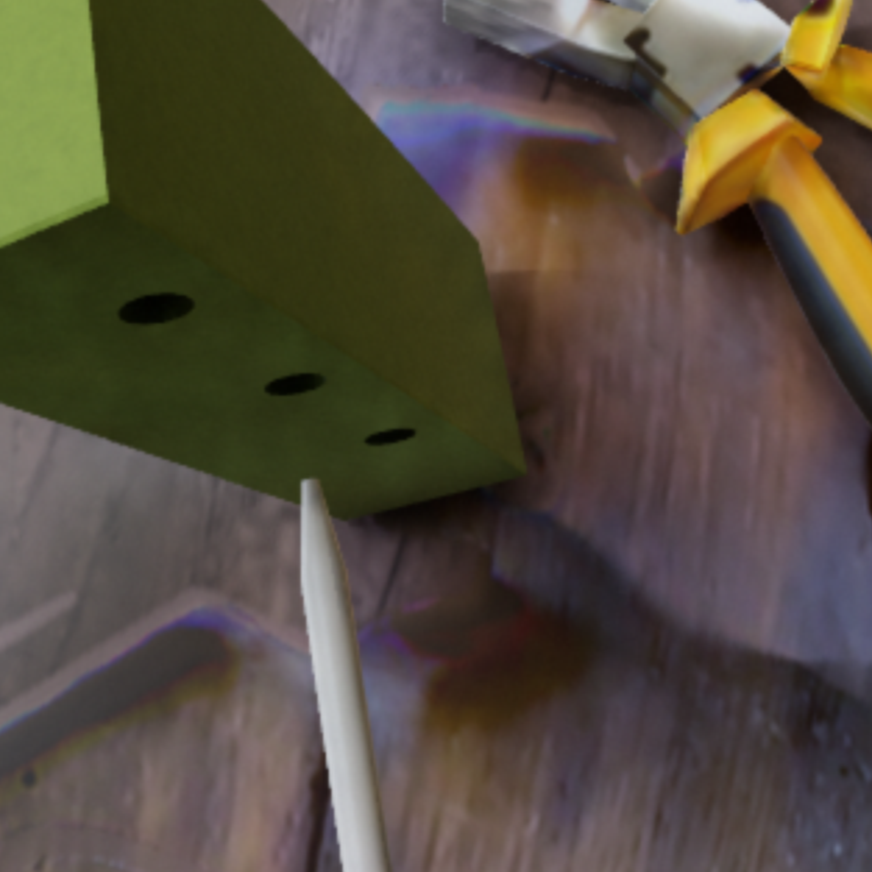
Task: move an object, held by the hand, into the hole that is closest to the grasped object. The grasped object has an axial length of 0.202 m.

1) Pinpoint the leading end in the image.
[310, 481]
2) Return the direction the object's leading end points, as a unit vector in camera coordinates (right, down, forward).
[-0.16, -0.96, 0.24]
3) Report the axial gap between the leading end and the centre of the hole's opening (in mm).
11.9
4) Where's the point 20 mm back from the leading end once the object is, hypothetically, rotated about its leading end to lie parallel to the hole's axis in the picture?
[337, 642]
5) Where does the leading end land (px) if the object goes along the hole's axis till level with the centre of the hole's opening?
[294, 388]
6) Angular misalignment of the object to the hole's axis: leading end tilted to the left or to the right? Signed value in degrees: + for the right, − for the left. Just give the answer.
1
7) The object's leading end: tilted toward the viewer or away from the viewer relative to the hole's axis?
Away
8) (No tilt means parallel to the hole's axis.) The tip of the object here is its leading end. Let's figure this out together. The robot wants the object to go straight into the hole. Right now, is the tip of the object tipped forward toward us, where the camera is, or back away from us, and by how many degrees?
Back away from us, 4 degrees.
